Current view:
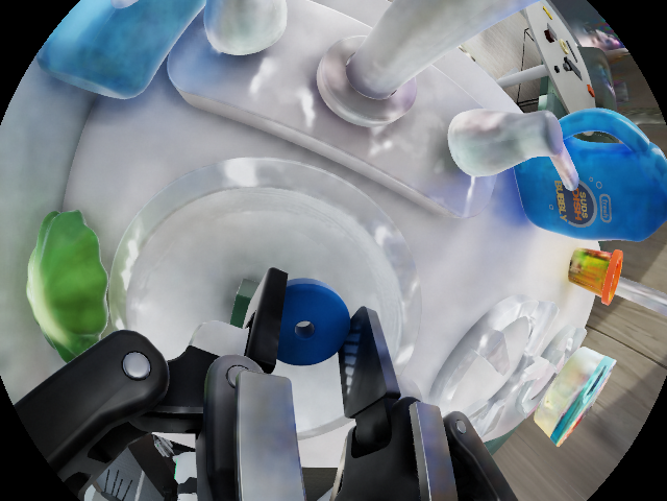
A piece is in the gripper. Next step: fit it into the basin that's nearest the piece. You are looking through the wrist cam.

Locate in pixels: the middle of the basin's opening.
(262, 346)
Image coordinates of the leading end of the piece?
(302, 318)
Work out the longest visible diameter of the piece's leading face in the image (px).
87 px
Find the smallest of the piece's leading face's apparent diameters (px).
76 px
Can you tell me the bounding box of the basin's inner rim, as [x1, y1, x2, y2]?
[126, 186, 403, 434]
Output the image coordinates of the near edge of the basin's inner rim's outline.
(252, 186)
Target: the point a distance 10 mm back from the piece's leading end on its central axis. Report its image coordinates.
(304, 330)
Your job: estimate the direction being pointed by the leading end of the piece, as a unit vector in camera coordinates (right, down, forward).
[-0.21, -0.20, 0.96]
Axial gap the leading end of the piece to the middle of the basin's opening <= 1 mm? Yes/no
No
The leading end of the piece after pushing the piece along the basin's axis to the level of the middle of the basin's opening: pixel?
(299, 308)
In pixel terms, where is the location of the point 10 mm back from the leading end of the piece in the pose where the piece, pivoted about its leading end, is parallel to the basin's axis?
(305, 330)
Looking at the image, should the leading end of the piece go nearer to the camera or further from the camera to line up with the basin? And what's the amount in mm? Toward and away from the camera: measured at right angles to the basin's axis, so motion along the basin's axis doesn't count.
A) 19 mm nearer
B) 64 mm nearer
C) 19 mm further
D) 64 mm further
C
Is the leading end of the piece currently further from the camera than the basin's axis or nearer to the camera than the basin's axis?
Nearer
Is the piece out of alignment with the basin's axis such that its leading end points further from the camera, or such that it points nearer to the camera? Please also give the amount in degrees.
Further, 1°
